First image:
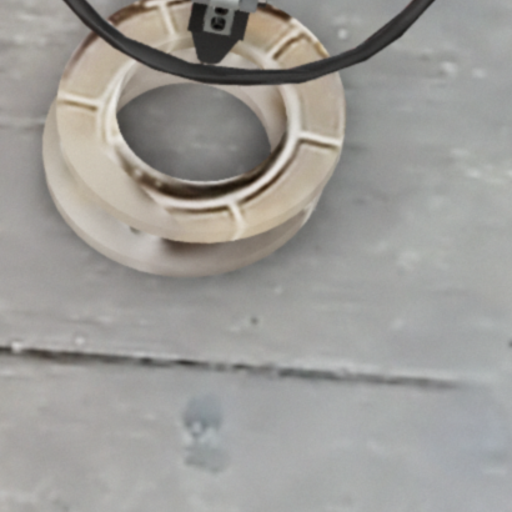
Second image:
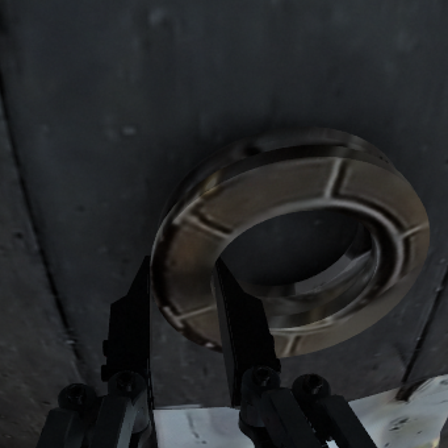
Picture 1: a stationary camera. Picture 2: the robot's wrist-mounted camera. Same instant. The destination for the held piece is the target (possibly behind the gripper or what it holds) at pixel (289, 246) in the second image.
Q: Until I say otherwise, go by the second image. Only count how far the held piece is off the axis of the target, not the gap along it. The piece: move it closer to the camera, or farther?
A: Farther
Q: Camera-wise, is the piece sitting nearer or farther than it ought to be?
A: nearer
